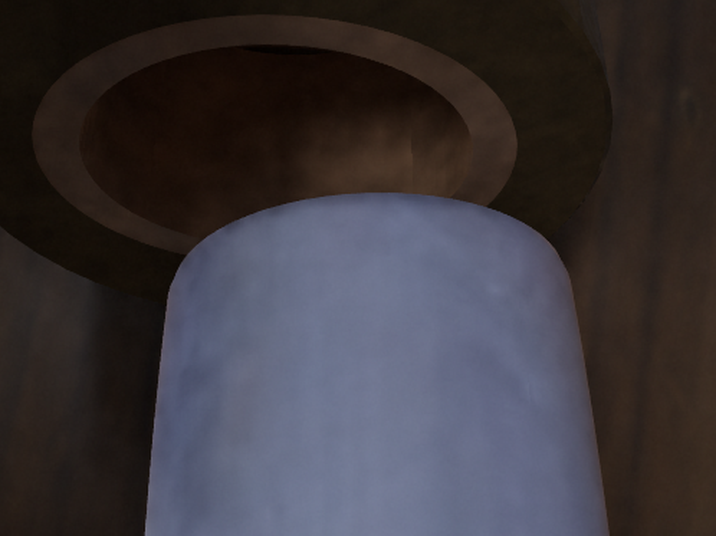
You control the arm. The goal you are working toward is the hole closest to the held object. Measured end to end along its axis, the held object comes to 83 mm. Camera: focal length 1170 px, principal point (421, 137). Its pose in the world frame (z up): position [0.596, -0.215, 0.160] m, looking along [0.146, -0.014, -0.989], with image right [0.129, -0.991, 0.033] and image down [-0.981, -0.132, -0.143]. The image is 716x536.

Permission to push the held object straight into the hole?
No. Move the held object 0.86 cm to the left and 0.28 cm nearer to the camera. Then guide it straight in.

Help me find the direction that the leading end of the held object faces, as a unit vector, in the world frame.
[0.85, 0.15, -0.51]

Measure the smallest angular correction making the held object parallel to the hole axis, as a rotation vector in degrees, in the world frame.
[0, -1, -1]

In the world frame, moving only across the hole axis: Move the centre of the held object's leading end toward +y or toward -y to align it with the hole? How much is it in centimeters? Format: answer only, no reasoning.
+y, 0.86 cm

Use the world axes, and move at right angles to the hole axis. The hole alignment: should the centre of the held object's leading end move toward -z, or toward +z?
+z
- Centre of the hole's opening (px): (278, 157)
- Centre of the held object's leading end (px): (370, 286)
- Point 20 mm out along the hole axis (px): (267, 352)
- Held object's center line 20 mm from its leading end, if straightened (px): (371, 507)
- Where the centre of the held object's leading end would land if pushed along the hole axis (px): (370, 177)
